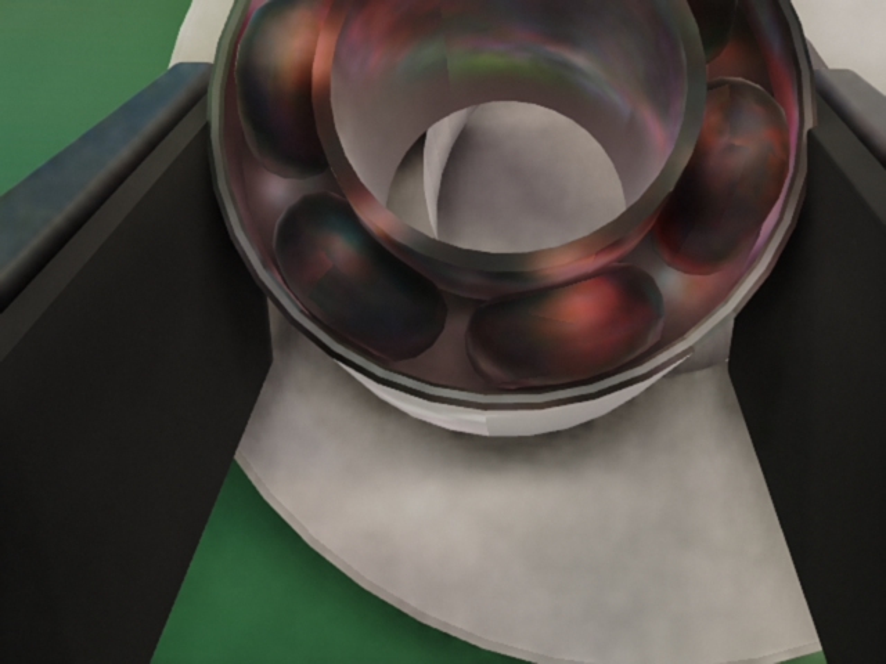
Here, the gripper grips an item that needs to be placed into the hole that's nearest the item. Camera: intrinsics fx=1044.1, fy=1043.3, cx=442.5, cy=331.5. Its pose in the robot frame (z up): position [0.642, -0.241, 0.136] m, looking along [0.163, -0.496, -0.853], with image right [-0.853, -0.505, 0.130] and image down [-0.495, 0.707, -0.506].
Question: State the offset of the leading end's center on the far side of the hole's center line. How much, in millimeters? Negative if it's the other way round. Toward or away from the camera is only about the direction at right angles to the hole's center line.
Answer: -9.8

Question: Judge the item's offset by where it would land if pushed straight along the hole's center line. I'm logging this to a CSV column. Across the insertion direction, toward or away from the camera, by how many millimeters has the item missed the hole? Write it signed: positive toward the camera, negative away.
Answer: 9.8

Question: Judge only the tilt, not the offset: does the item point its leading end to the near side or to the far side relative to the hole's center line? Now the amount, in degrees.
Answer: Near side, 1°

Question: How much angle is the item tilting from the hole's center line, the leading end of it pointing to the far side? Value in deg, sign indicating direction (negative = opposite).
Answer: -1

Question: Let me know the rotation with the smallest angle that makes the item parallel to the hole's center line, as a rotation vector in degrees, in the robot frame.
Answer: [-1, 0, 0]

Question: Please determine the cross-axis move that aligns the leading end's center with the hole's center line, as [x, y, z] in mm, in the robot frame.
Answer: [-8.8, -11.8, 5.1]

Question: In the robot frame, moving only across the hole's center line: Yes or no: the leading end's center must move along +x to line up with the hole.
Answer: No

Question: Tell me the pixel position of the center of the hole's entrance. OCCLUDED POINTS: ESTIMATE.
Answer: [637, 164]

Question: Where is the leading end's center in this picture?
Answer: [504, 219]

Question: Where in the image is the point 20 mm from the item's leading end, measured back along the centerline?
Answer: [505, 157]

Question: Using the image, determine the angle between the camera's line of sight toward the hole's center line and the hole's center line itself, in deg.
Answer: 18°

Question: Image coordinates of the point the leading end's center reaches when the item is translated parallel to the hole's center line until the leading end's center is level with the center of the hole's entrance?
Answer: [504, 225]

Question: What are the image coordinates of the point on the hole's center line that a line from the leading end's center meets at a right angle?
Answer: [640, 156]

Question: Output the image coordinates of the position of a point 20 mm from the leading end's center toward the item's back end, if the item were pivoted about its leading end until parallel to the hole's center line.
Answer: [505, 162]
